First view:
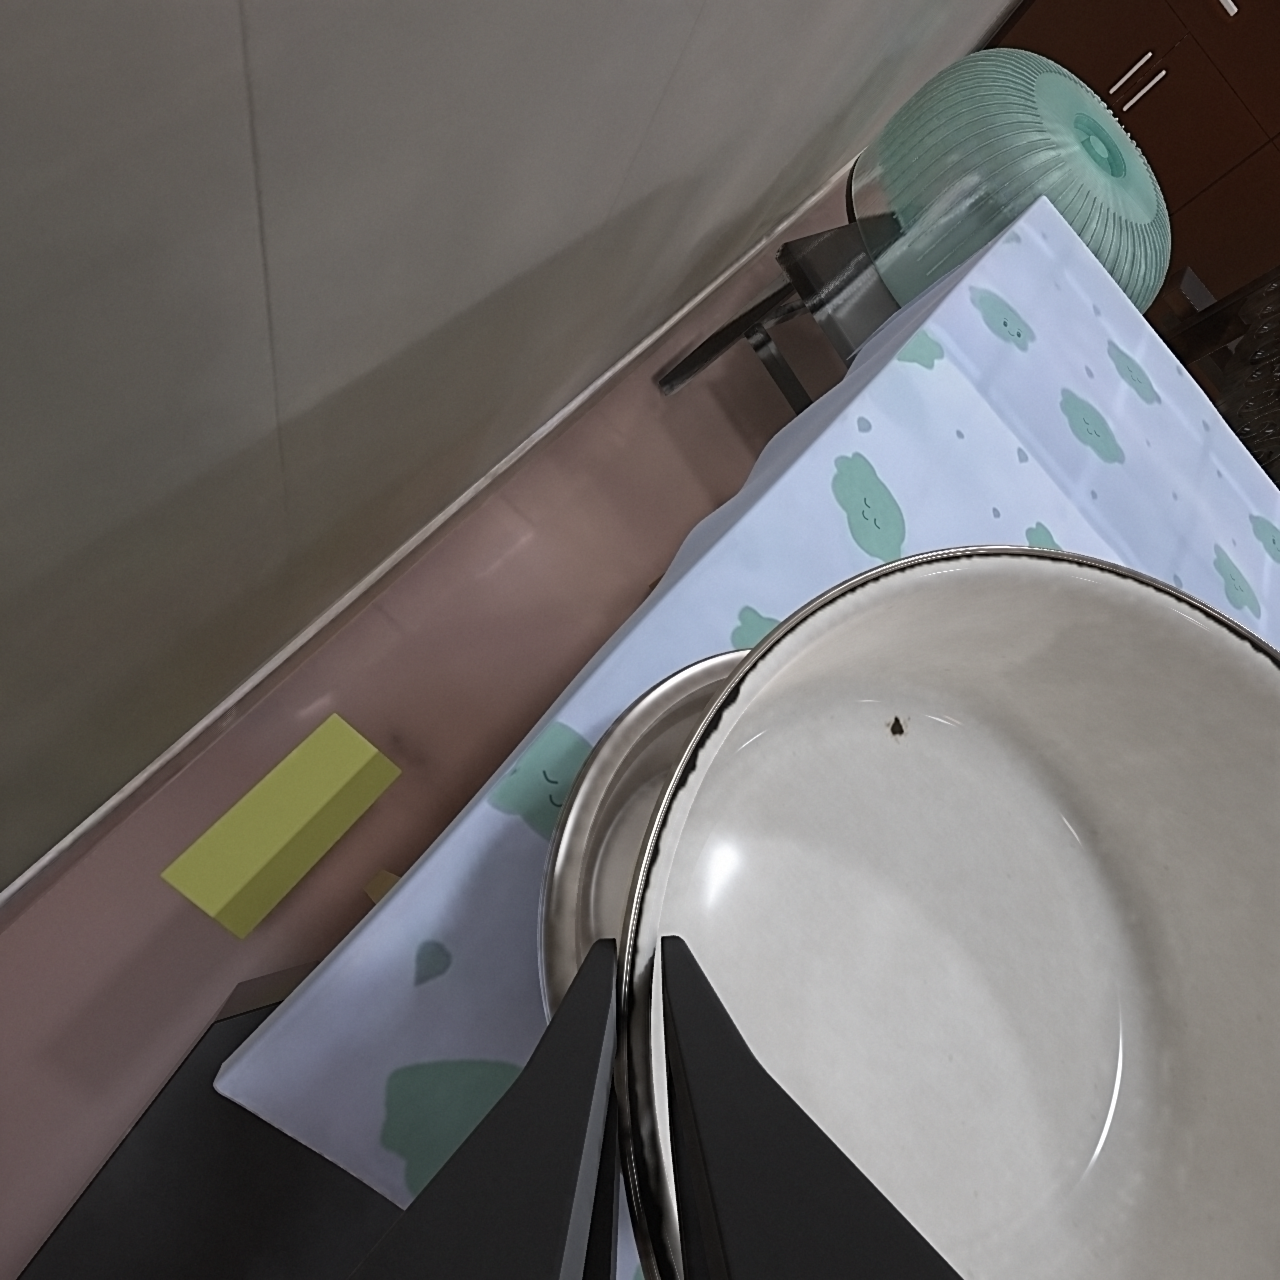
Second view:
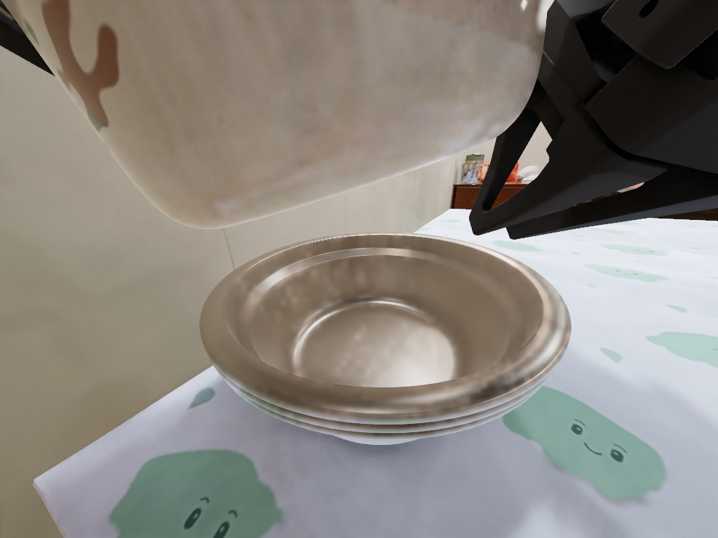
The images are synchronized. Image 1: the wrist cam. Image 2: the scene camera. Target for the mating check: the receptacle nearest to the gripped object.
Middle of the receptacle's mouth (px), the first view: x=811, y=911
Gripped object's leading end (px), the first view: x=893, y=961
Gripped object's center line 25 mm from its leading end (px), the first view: x=955, y=975
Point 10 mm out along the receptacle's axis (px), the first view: x=831, y=914
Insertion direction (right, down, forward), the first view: [-0.41, 0.27, 0.87]
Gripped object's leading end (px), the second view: x=346, y=184
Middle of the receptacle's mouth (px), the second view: x=373, y=268
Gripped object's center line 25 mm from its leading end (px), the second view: x=329, y=127
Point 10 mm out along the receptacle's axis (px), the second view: x=372, y=252
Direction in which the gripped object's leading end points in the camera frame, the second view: [0.28, 0.88, 0.38]
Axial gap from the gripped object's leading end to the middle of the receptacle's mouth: 49 mm
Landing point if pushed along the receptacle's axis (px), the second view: x=352, y=274
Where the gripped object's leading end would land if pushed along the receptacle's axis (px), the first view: x=777, y=937
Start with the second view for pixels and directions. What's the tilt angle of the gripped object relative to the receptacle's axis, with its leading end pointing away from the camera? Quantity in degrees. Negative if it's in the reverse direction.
0
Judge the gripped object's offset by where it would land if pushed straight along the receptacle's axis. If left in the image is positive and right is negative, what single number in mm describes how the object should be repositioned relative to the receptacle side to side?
-13 mm
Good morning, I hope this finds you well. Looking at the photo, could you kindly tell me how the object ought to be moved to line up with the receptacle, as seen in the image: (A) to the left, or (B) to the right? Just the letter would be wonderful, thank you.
B
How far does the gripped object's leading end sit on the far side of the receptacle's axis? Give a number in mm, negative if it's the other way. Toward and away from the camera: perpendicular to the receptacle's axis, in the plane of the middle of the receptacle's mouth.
-9
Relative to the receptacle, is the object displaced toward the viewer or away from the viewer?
Toward the viewer
